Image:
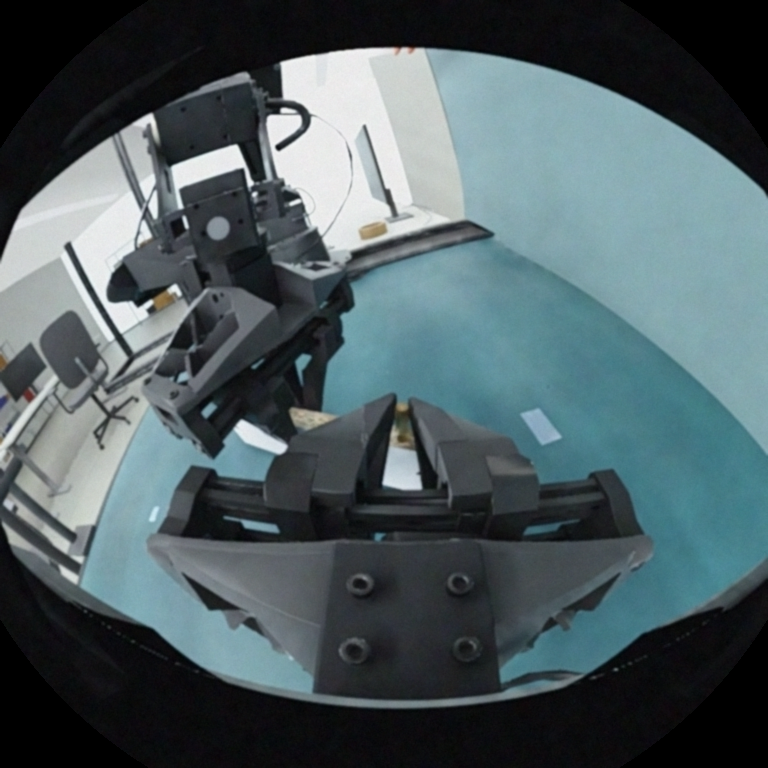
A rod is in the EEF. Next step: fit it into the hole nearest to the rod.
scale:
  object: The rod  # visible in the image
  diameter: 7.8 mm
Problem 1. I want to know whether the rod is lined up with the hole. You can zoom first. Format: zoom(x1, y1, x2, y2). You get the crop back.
zoom(350, 370, 450, 470)
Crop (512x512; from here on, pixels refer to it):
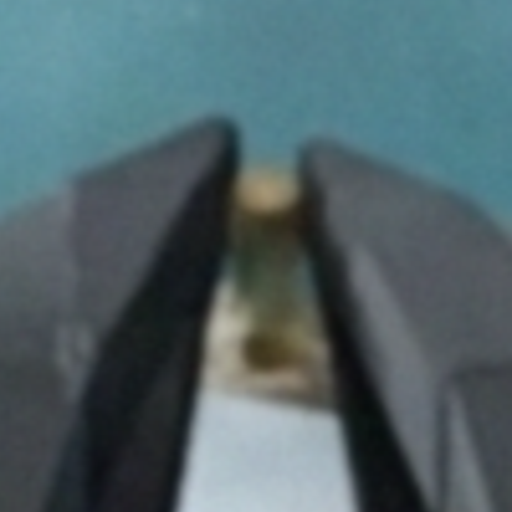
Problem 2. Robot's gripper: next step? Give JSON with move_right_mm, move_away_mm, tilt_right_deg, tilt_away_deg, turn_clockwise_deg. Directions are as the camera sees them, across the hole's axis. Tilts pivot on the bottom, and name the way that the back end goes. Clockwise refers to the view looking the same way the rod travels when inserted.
{"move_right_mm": -0.4, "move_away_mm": -1.8, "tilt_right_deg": -11, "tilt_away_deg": 14, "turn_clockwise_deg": 0}
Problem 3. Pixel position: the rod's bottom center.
[264, 312]
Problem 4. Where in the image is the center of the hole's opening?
[272, 347]
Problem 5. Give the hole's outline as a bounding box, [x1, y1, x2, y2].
[238, 320, 307, 375]
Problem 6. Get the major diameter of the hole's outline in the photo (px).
72 px
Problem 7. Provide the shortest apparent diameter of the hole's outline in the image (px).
53 px
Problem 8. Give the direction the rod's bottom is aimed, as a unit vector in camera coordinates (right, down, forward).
[0.03, 0.63, 0.78]
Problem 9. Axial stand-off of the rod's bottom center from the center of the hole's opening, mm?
4 mm
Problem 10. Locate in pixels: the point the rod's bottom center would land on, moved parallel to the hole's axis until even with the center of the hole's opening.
[272, 335]
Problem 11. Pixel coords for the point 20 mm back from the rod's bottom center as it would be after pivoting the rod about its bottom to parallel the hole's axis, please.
[219, 189]
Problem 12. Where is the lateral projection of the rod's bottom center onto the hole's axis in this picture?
[264, 324]
